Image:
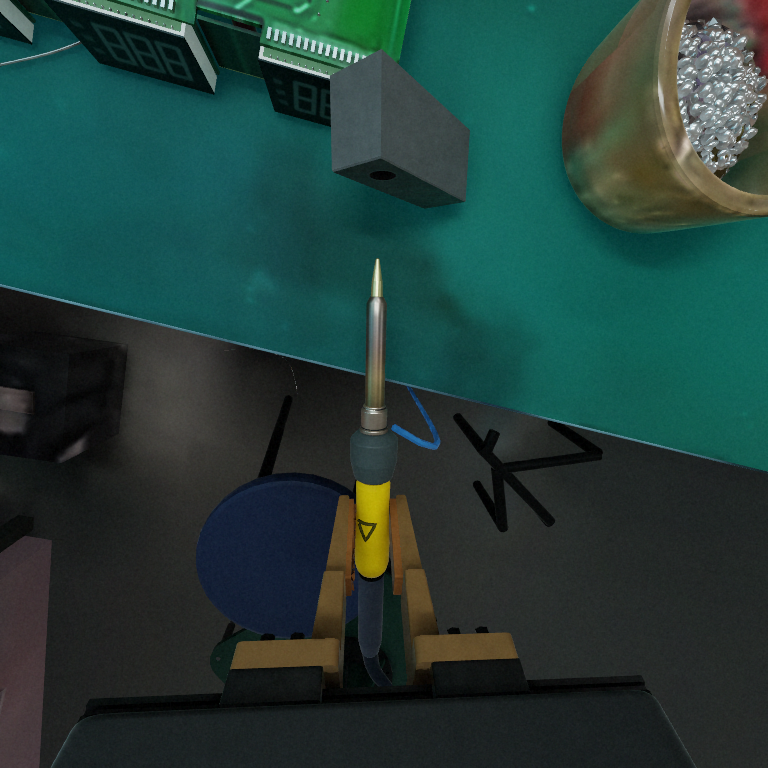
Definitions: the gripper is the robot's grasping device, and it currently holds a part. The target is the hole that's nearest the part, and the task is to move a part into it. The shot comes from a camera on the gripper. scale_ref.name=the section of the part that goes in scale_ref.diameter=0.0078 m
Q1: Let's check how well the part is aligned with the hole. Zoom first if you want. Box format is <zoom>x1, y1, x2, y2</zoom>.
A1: <zoom>300, 160, 500, 360</zoom>
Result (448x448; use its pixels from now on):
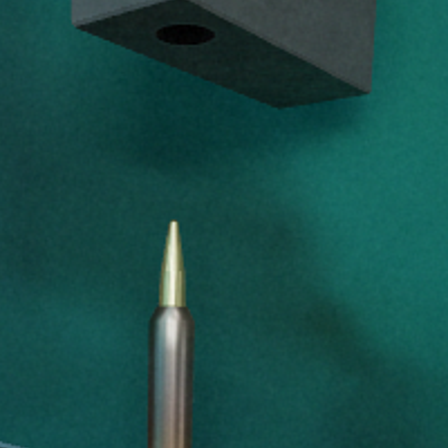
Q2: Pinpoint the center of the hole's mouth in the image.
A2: (184,35)
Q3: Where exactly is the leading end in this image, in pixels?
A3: (173,219)
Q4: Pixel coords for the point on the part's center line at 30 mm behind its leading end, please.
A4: (170,403)
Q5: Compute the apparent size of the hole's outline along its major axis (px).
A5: 60 px
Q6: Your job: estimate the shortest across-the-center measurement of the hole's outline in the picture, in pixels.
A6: 20 px
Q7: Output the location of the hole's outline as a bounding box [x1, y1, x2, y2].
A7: [154, 24, 214, 45]
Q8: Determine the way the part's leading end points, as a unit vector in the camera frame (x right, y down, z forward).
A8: [0.03, -0.97, -0.22]
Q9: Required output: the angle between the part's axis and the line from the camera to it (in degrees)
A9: 83 deg
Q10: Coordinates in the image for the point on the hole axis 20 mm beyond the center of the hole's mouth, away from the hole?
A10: (183,175)
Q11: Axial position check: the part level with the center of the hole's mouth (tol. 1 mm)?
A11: No
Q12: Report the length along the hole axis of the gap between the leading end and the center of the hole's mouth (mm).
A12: 26.4 mm
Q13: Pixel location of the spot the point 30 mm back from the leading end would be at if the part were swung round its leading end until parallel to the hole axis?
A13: (172,403)
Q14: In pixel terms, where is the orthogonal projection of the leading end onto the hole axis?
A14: (183,218)
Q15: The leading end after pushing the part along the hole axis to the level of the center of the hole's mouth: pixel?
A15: (174,39)
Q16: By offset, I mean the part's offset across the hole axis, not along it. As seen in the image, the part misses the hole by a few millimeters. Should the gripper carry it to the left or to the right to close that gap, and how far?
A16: To the right, 1.5 mm
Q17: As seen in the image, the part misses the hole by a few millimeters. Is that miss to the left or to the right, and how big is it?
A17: To the left, 1.5 mm
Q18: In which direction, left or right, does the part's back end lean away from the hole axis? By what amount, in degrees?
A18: Left, 1 deg
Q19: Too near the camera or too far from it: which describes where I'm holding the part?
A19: Too far from it.
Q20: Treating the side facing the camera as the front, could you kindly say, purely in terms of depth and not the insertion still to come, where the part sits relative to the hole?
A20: Behind it
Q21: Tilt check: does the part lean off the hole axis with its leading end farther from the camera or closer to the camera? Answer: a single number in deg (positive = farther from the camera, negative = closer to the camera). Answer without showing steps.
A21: 1
